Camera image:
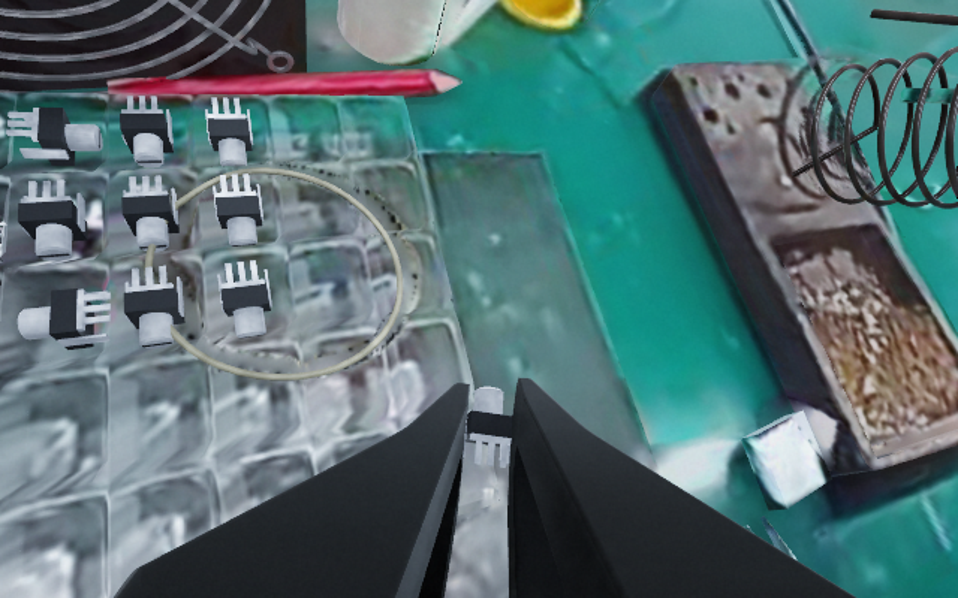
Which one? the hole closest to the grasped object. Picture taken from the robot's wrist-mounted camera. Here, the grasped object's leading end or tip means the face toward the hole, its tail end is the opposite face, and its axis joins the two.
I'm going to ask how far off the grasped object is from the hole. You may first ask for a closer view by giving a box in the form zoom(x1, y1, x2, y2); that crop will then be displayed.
zoom(380, 310, 630, 560)
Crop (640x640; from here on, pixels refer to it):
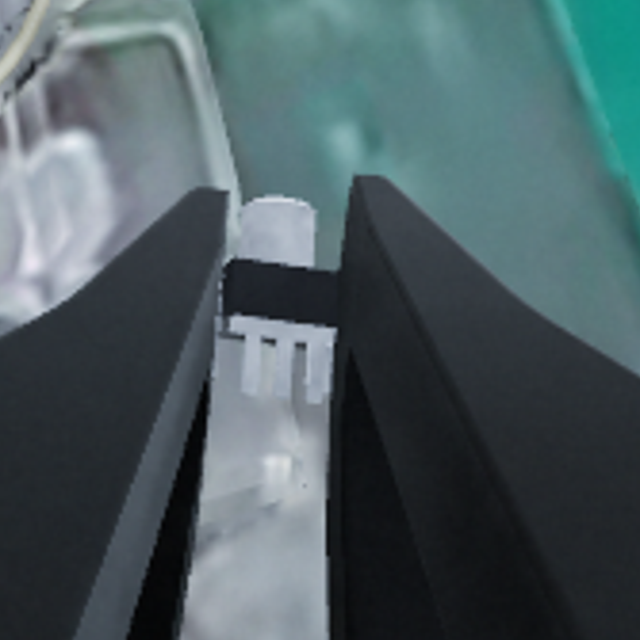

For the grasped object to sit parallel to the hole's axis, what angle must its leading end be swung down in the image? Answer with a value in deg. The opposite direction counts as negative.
+1

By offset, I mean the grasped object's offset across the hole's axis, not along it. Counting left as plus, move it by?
4.8 mm

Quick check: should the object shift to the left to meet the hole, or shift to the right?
It should shift to the left.

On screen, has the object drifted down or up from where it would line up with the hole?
Up

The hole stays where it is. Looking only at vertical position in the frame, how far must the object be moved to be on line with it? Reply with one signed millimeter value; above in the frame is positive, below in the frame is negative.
-3.9 mm
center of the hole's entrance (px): (176, 376)
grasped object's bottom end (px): (256, 315)
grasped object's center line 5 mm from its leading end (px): (273, 304)
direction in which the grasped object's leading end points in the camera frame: [-0.27, 0.40, 0.87]
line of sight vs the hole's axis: 15 deg
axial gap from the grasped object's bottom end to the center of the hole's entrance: 9.4 mm
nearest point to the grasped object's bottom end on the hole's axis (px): (201, 359)
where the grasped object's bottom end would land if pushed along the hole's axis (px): (229, 335)
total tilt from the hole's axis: 1 deg
